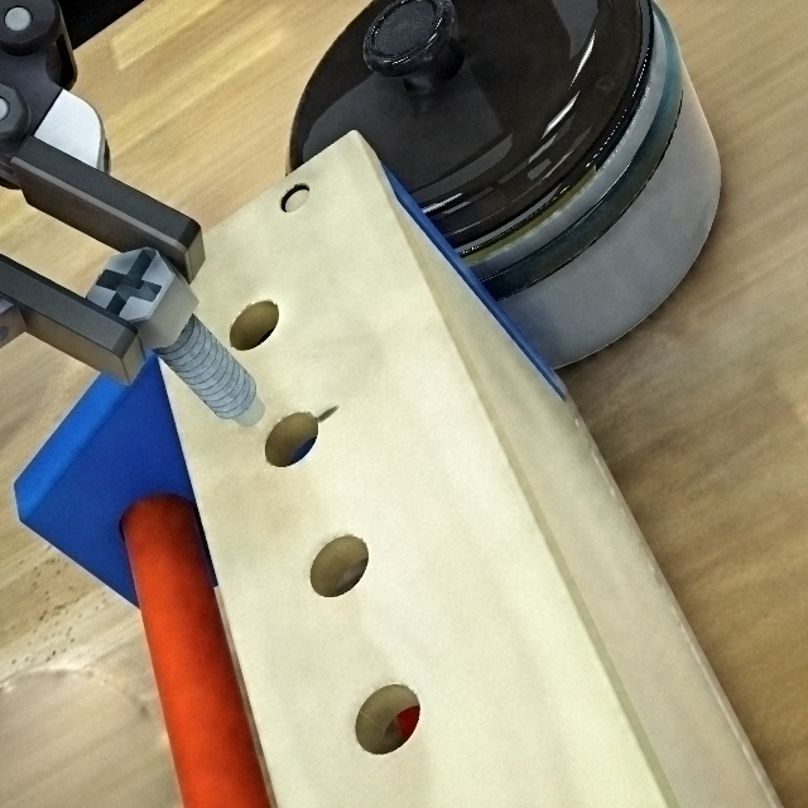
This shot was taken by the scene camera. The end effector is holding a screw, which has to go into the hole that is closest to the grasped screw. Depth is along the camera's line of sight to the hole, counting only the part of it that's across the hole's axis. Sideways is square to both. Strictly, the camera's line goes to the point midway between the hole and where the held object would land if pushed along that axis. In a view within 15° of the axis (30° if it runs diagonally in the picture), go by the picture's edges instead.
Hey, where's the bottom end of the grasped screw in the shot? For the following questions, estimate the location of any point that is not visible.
(251, 413)
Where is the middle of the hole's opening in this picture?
(290, 438)
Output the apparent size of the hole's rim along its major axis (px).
64
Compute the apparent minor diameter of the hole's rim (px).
42
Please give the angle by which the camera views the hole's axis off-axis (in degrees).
48.8
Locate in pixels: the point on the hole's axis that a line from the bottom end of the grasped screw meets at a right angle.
(243, 394)
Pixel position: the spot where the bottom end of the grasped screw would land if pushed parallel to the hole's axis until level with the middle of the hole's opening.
(298, 457)
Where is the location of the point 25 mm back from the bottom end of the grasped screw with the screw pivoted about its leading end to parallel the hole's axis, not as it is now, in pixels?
(181, 349)
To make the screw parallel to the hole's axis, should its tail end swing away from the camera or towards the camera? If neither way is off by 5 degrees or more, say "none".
Away
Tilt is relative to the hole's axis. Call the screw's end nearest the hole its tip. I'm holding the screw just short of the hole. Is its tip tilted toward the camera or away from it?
Away from the camera.
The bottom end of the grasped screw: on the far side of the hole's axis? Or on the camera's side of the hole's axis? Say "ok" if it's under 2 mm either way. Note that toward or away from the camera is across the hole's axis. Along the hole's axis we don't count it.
Camera's side
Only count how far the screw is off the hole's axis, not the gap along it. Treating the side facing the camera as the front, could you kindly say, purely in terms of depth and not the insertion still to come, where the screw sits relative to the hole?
In front of it
